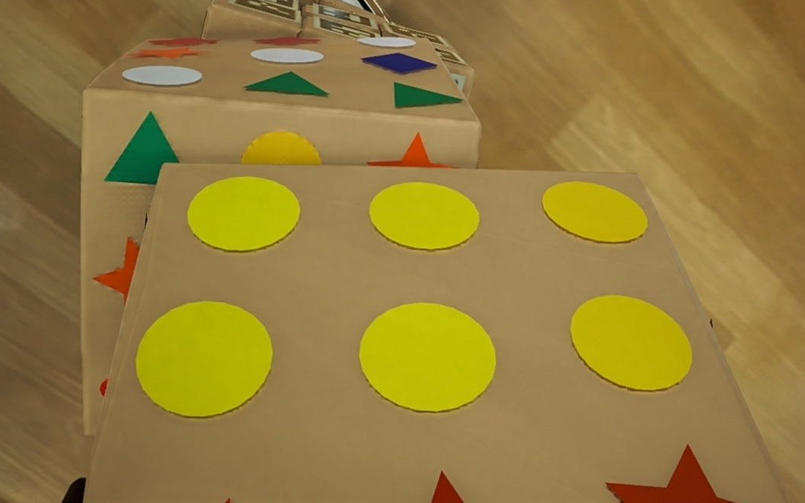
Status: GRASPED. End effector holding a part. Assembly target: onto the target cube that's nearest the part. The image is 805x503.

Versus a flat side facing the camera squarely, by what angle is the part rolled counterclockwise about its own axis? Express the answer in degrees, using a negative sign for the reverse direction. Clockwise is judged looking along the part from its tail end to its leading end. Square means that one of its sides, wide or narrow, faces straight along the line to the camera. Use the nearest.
-10
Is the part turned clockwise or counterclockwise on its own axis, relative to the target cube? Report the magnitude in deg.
2° counterclockwise
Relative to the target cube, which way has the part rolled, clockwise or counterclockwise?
counterclockwise
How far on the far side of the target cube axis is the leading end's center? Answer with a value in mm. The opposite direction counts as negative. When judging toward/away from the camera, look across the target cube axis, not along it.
-3.8
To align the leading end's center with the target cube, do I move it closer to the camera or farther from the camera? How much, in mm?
3.8 mm farther
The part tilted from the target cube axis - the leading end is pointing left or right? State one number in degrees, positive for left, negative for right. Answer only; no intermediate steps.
4
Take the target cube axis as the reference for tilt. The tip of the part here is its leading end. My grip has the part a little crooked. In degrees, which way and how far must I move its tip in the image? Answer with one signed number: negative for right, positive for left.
-4°
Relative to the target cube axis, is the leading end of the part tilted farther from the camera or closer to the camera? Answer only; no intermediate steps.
closer
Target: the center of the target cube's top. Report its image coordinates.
[274, 290]
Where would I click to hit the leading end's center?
[389, 319]
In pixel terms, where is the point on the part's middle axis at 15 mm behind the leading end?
[401, 414]
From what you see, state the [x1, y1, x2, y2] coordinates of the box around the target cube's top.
[74, 88, 484, 456]
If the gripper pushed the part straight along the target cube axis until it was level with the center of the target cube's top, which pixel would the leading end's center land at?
[385, 271]
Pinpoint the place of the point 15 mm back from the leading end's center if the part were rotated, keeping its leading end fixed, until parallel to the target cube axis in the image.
[395, 379]
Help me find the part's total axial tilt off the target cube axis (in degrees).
22
